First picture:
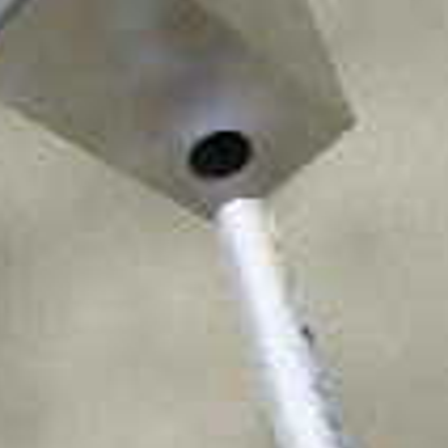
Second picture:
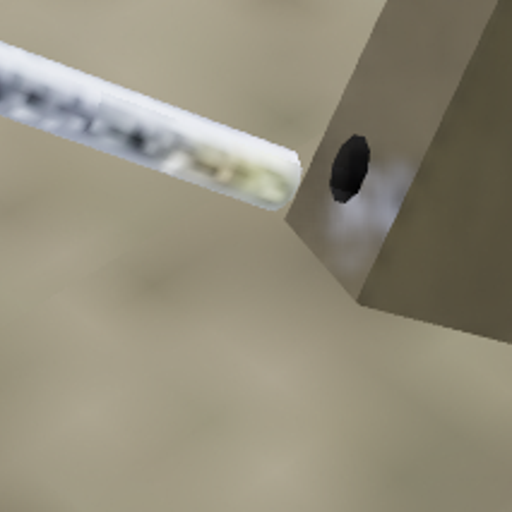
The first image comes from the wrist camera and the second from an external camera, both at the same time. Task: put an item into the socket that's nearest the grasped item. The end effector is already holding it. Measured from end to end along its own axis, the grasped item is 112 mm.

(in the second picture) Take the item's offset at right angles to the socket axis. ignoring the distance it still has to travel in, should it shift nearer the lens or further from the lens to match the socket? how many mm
nearer the lens, 3 mm
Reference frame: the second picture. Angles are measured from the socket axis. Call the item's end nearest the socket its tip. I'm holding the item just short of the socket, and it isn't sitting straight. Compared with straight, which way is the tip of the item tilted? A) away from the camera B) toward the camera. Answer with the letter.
A
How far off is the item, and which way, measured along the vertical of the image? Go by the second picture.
3 mm toward the bottom
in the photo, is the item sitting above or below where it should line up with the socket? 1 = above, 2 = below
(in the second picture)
2
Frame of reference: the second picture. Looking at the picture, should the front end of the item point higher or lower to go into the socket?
higher
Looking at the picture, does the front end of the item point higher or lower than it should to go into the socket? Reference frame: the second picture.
lower
